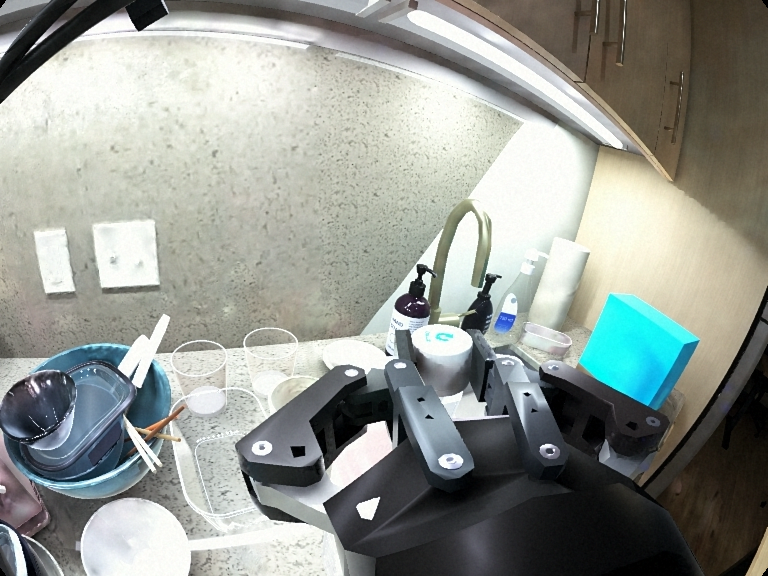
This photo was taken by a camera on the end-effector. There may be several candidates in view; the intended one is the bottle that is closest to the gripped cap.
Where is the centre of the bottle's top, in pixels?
x=439, y=385
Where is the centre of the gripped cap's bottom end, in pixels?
x=437, y=377
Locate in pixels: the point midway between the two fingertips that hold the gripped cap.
x=436, y=347
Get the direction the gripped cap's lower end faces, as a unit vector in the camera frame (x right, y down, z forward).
[-0.02, 0.93, 0.36]
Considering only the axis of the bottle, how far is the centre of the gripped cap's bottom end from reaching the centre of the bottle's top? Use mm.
3.5 mm
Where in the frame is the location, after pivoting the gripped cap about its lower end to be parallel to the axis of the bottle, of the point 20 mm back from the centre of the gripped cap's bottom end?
x=448, y=345
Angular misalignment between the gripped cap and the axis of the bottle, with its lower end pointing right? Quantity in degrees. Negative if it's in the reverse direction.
9
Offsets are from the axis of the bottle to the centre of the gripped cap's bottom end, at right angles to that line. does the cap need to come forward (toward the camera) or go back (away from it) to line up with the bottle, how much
forward, 1.9 mm
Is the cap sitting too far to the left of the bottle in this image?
Yes
